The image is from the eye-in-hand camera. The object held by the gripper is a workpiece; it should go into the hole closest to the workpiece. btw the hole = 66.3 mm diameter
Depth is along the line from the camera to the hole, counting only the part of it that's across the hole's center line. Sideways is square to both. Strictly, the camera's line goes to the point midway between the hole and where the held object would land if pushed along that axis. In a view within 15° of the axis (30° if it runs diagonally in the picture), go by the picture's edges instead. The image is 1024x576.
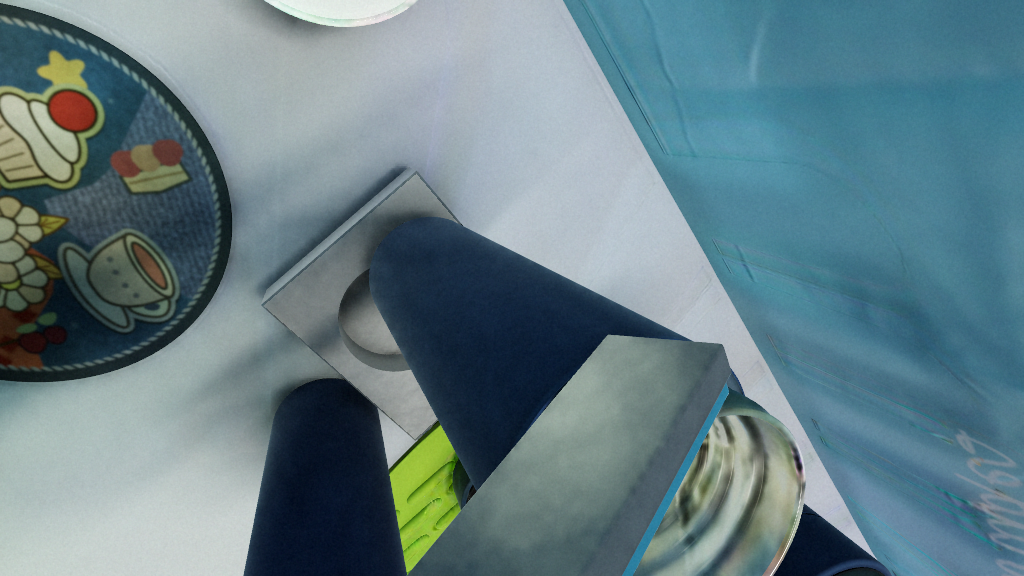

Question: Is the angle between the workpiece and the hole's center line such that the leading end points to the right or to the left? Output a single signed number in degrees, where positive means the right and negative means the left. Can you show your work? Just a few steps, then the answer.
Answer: Leading end at (429, 275)
50 mm back along its center line: (455, 300)
If it were straight, that would be at (448, 302)
The difference has a component of 7.6 px to the right
At about 2.23 px/mm, that's 7.6 / 2.23 = 3.4 mm
Its back end leans asin(3.4 / 50) = 4° that way, so its leading end points to the left
Answer: -4
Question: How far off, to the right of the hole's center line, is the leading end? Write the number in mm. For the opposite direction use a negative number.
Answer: 24.8
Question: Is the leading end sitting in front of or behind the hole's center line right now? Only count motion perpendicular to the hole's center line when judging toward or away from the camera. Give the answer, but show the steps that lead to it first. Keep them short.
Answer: Leading end at (429, 275), hole at (399, 317)
Gap along the axis ≈ 16.7 mm
Pushed straight in, it lands at (424, 268)
Its miss has a component of 33.1 px toward the viewer
Scale that way ≈ 1.69 px/mm
Offset = 33.1 / 1.69 = 19.6 mm
Answer: In front
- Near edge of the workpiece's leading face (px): (403, 223)
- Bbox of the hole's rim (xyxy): [338, 260, 456, 371]
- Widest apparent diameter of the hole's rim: 119 px
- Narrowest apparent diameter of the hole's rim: 110 px
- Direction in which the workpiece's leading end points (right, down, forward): [-0.38, -0.25, 0.89]
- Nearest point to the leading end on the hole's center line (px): (403, 327)
